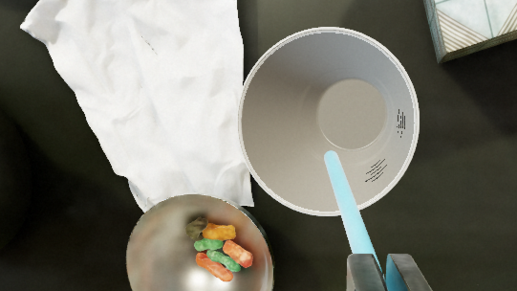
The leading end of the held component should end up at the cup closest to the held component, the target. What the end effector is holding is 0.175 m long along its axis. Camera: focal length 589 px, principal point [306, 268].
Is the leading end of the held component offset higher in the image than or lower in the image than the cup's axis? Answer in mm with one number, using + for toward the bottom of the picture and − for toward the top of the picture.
14
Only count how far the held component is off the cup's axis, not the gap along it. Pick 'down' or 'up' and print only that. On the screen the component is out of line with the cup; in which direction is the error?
down
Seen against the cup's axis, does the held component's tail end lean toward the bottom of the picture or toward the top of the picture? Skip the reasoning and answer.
Down
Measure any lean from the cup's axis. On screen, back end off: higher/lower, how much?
Lower, 11°
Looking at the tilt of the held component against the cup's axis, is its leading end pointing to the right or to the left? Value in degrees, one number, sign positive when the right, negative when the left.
-12
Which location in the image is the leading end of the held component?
[330, 157]
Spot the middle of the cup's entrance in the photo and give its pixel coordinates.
[325, 125]
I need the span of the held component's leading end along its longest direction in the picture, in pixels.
14
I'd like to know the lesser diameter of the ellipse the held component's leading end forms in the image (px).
14
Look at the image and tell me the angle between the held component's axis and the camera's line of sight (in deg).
17
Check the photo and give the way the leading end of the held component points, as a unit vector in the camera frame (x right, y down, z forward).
[-0.06, -0.45, 0.89]
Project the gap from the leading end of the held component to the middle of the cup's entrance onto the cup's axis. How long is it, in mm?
Can't tell exactly from nearly end-on: about 0 to 24 mm. A side view would settle it.
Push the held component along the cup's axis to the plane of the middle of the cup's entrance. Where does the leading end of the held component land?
[335, 153]
